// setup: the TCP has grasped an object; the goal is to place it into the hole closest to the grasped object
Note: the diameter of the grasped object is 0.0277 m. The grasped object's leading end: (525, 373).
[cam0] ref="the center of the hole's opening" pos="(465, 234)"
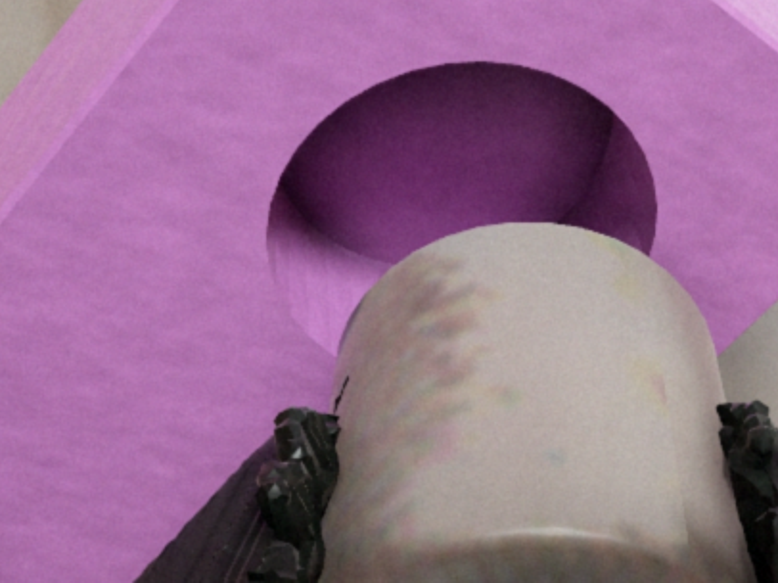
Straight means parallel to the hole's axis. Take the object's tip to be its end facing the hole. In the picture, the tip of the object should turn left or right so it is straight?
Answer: left
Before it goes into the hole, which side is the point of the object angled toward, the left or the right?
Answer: It's angled toward the right.
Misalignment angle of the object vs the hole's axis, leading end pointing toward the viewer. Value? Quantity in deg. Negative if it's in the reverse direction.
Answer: -2
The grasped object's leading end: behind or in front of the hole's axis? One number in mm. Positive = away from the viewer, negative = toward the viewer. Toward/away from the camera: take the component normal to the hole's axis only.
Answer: 2
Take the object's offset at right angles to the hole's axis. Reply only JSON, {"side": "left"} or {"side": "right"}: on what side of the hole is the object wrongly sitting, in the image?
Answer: {"side": "right"}
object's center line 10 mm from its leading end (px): (528, 470)
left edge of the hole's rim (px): (272, 277)
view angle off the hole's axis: 36 deg
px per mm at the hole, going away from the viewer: 10.0
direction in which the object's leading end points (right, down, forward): [-0.01, -0.50, 0.87]
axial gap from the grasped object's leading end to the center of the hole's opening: 16 mm
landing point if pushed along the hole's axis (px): (496, 249)
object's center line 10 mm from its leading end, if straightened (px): (548, 470)
